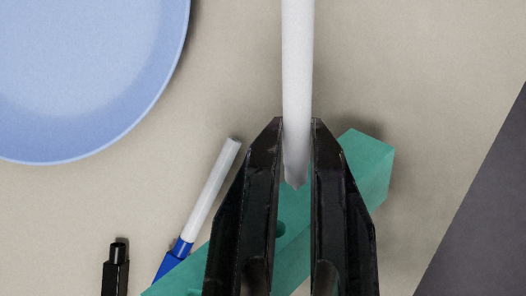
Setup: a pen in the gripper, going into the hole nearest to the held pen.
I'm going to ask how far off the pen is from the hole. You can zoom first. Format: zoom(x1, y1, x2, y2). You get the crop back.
zoom(200, 80, 390, 270)
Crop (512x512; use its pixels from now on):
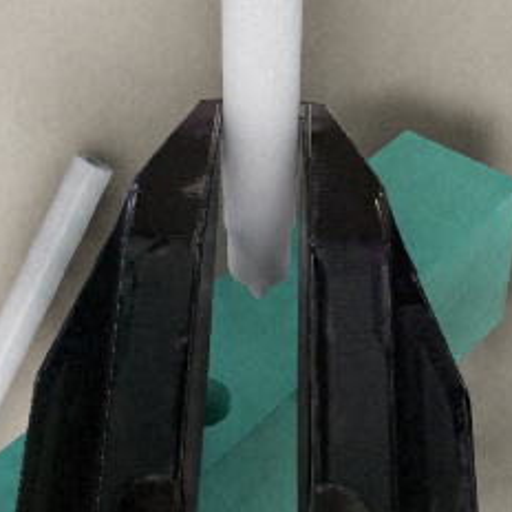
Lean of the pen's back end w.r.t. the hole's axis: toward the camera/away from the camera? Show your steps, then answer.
Leading end at (259, 295)
30 mm back along its center line: (261, 120)
If it were straight, that would be at (260, 109)
The difference has a component of 10.3 px toward the camera
At about 4.98 px/mm, that's 10.3 / 4.98 = 2.1 mm
Its back end leans asin(2.1 / 30) = 4° that way, so its leading end points away from the camera
Final answer: toward
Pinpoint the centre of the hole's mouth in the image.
(198, 401)
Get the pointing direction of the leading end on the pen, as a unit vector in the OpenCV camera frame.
[0.04, 0.74, 0.67]
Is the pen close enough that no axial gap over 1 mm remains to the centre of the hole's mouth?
no
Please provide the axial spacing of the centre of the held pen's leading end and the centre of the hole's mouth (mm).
20.6
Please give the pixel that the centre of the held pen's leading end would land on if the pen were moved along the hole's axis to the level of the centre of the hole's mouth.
(258, 401)
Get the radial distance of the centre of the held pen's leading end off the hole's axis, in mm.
8.5
